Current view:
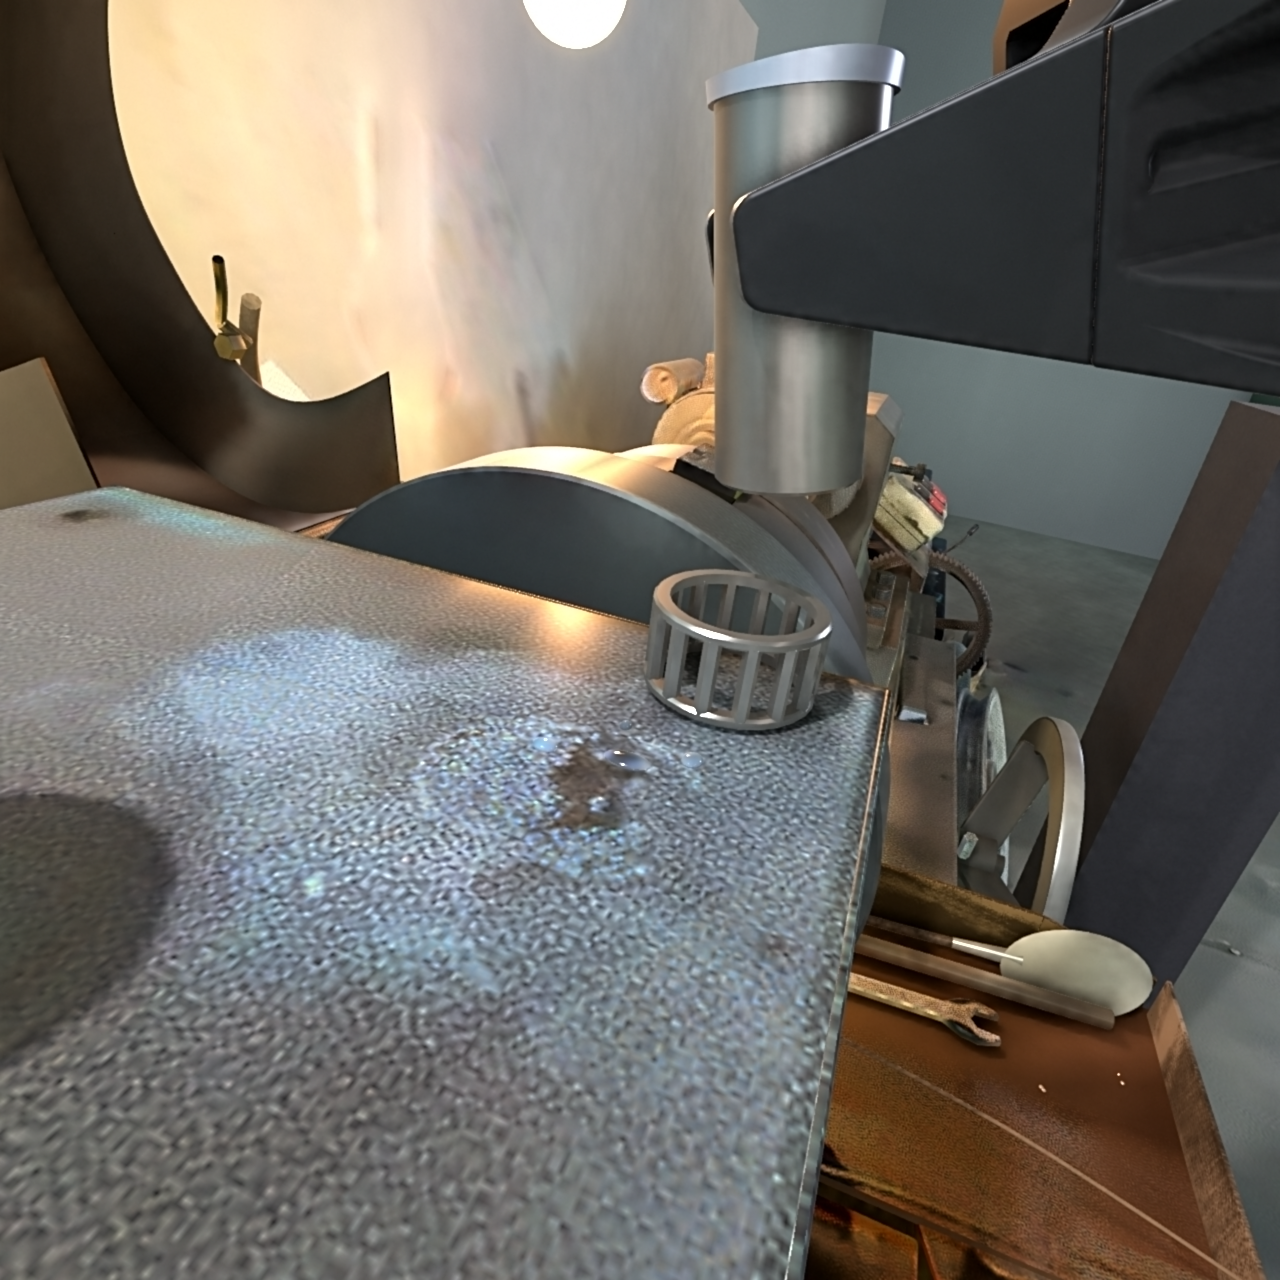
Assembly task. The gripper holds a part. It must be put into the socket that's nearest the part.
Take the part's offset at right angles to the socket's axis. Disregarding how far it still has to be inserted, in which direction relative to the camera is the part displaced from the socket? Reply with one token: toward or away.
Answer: away
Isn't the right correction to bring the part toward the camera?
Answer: Yes
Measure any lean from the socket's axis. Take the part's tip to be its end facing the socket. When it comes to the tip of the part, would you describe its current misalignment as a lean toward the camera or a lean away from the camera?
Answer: Away
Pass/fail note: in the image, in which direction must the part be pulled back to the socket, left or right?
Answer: Left
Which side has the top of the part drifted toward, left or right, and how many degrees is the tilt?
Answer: Left, 9°
